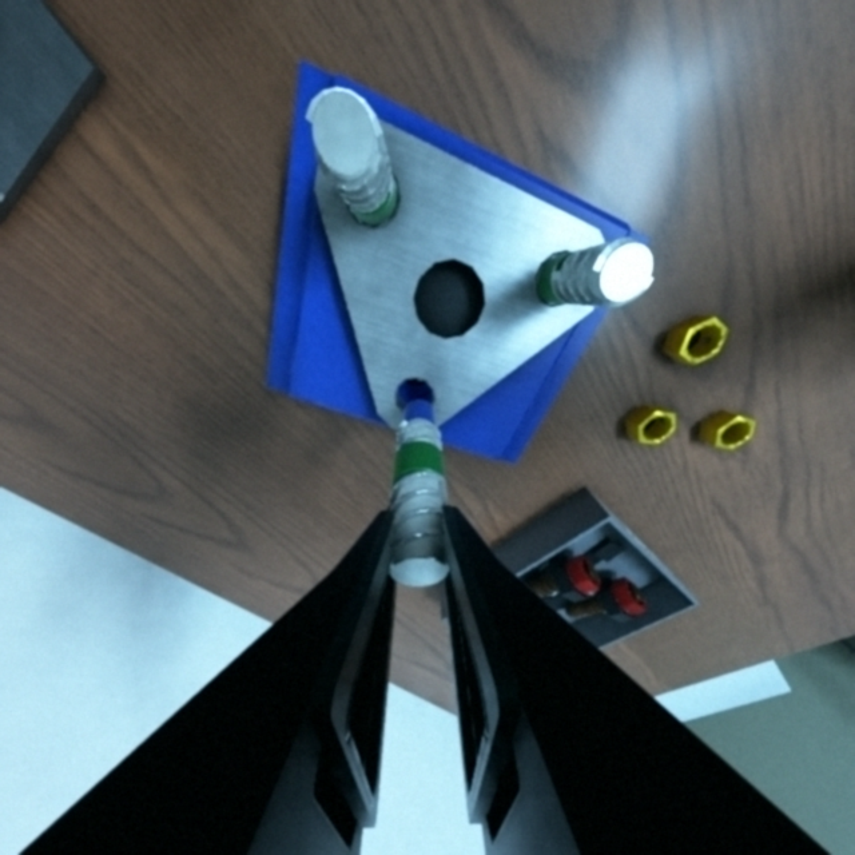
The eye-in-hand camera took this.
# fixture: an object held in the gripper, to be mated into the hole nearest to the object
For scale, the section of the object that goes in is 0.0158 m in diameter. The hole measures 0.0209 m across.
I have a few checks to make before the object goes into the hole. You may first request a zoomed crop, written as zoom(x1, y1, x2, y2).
zoom(330, 330, 500, 500)
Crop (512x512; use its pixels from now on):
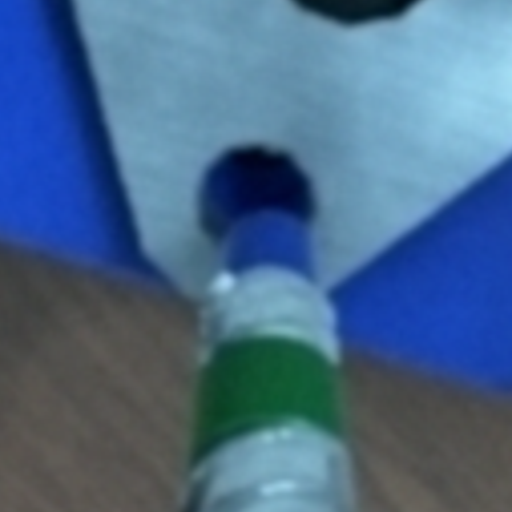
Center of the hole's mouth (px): [255, 203]
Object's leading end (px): [269, 240]
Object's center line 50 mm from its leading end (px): [268, 448]
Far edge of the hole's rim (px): [253, 258]
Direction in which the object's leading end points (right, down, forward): [-0.02, -0.58, 0.81]
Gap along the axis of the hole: 10.0 mm
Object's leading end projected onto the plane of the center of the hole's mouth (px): [269, 220]
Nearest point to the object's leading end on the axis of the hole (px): [254, 222]
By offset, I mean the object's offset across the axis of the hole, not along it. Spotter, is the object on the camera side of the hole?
No
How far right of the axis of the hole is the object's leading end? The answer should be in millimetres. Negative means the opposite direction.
2.7
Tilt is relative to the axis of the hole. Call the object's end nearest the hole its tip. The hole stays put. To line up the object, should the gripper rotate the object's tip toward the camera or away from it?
Rotate the tip 9.1° away from the camera.
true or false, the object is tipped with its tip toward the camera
true
